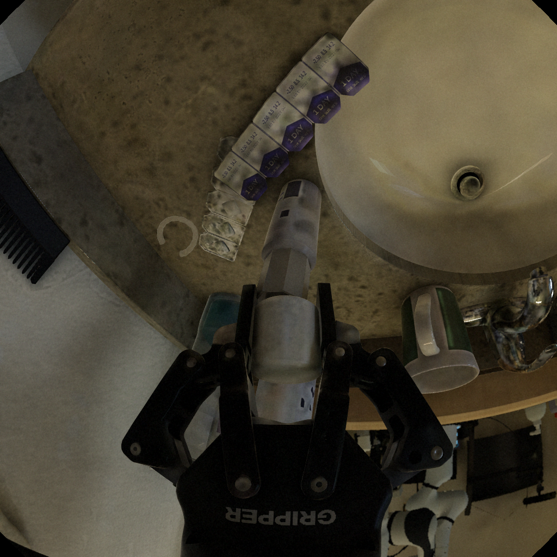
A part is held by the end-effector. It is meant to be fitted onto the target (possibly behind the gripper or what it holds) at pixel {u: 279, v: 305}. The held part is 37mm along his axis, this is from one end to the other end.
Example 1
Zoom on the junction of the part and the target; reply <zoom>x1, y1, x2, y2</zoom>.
<zoom>200, 270, 340, 410</zoom>
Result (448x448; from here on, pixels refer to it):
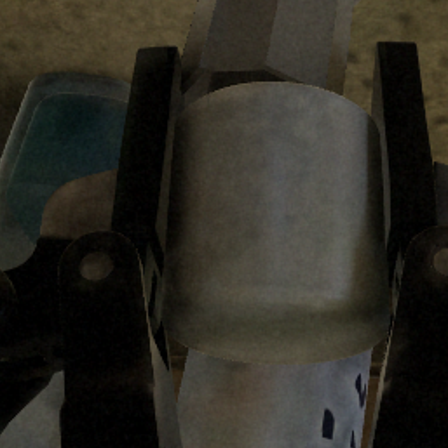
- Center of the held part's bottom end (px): (276, 134)
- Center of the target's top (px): (253, 115)
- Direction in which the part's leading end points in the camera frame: [0.04, -0.77, 0.63]
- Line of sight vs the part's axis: 58°
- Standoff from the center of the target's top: 4.6 mm
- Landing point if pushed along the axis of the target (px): (280, 112)
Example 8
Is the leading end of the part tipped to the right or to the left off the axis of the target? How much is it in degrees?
Left, 7°
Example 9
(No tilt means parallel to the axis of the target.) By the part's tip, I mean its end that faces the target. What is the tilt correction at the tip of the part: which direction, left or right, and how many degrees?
Right, 7°
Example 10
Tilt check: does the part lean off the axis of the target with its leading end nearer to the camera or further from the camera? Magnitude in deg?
0°
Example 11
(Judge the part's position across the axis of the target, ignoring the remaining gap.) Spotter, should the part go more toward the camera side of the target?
No
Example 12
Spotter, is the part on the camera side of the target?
Yes
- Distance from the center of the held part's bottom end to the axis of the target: 5.1 mm
